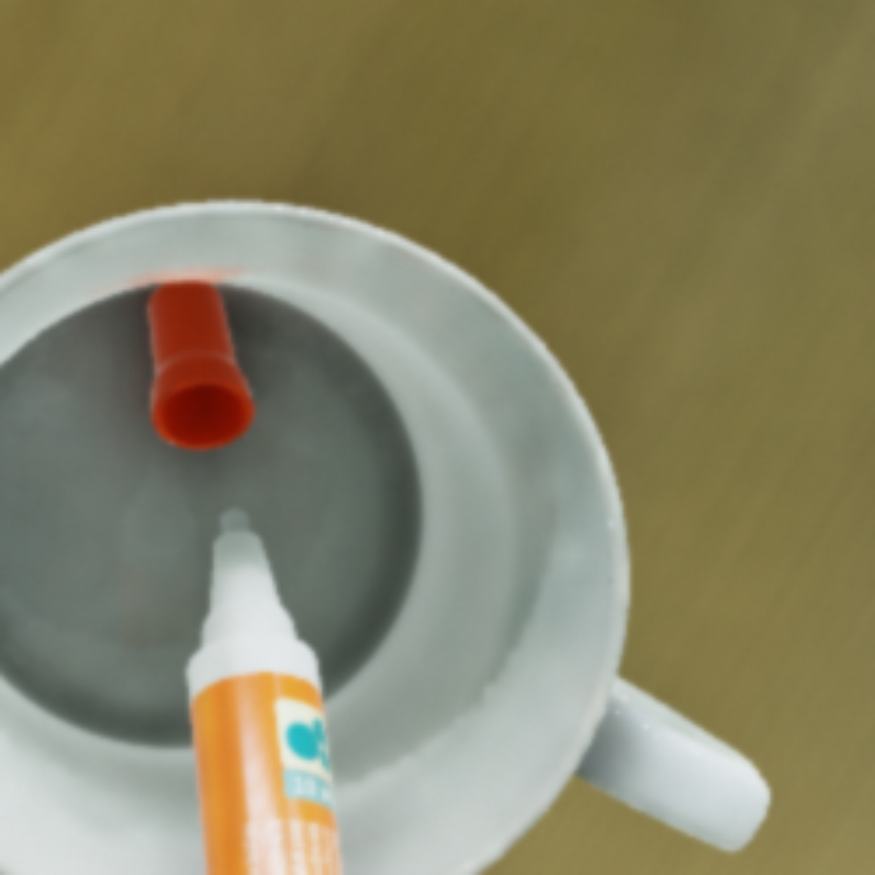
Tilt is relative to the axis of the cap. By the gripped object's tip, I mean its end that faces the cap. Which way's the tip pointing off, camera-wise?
Toward the camera.

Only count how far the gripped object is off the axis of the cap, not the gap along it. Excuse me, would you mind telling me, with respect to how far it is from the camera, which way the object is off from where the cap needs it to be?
Too near the camera

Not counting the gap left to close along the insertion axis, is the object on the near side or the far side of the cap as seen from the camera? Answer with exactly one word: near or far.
near

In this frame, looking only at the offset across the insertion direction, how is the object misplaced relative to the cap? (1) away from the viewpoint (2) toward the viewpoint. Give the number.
2

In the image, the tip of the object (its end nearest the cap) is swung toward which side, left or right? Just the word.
right

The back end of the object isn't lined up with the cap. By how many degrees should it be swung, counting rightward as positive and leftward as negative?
+2°

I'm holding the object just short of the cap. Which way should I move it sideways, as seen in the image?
Left.

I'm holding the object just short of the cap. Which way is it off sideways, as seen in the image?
Right.
